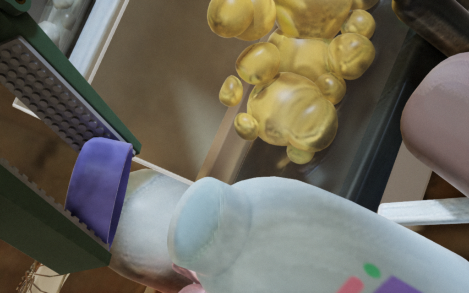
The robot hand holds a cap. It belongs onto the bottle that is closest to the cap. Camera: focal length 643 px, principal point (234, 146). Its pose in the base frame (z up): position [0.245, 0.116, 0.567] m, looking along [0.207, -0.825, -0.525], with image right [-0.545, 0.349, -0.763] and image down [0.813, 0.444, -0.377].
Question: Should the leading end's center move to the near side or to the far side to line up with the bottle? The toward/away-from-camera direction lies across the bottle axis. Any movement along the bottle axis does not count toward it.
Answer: Near side
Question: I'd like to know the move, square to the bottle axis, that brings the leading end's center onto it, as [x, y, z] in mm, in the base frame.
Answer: [-3.3, 1.4, 0.0]
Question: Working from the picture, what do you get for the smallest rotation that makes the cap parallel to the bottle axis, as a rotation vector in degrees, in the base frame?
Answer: [-22, -21, 0]
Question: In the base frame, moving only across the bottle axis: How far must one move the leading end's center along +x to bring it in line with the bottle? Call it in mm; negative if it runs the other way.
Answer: -3.3
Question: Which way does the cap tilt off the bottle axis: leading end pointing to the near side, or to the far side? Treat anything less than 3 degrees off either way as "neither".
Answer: Near side
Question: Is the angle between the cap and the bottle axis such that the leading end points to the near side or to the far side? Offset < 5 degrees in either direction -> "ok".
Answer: Near side
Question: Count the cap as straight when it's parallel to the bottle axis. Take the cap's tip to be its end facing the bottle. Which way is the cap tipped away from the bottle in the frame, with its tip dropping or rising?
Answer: rising
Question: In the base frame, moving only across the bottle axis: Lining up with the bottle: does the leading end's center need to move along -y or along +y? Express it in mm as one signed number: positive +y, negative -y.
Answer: 1.4
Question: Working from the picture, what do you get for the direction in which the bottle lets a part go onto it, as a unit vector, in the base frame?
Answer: [0.00, 0.00, -1.00]
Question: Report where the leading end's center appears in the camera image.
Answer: (120, 198)
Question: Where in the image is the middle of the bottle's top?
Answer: (194, 220)
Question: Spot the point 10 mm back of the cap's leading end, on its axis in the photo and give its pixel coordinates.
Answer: (94, 192)
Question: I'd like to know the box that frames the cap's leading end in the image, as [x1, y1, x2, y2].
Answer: [106, 144, 133, 253]
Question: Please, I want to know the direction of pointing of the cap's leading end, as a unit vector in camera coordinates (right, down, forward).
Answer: [0.97, 0.21, 0.08]
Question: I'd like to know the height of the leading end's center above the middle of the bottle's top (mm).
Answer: 32.6 mm
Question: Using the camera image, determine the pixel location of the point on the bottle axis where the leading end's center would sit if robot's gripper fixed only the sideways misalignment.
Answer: (125, 193)
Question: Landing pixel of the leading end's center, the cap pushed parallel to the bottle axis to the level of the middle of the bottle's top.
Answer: (189, 225)
